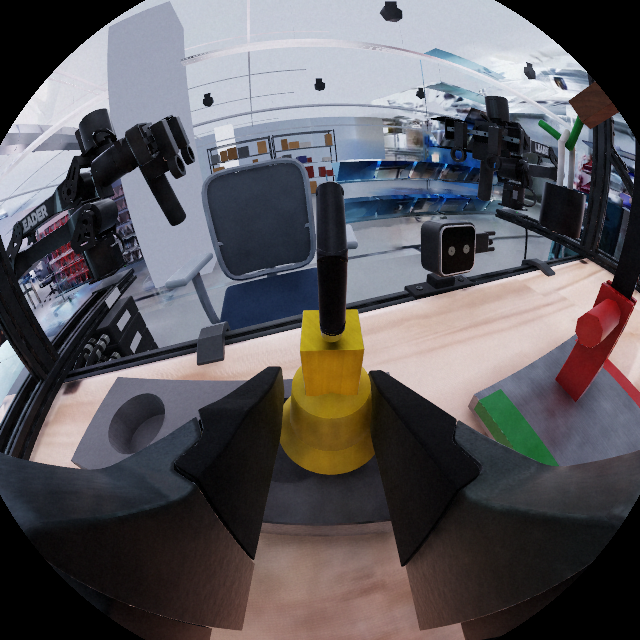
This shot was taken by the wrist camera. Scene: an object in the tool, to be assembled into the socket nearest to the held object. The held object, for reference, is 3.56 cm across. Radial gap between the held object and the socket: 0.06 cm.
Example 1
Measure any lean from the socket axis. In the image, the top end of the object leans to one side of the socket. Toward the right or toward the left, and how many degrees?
Toward the right, 3°
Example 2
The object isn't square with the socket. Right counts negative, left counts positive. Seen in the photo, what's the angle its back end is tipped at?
-3°
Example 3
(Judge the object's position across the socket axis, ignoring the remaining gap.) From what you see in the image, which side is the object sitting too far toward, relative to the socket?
The right
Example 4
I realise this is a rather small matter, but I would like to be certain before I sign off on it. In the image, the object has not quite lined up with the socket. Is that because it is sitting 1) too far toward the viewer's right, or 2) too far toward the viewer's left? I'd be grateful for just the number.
1
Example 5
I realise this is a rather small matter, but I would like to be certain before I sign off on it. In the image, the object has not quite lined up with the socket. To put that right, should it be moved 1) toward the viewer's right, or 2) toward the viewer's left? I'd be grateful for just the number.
2
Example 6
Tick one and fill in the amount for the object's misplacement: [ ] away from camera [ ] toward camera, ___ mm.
Toward camera, 5 mm
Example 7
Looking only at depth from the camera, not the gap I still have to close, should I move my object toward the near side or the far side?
Toward the far side.
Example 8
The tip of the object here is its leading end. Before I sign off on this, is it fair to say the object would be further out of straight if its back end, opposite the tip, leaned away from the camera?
No
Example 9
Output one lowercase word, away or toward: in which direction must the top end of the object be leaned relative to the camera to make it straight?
away
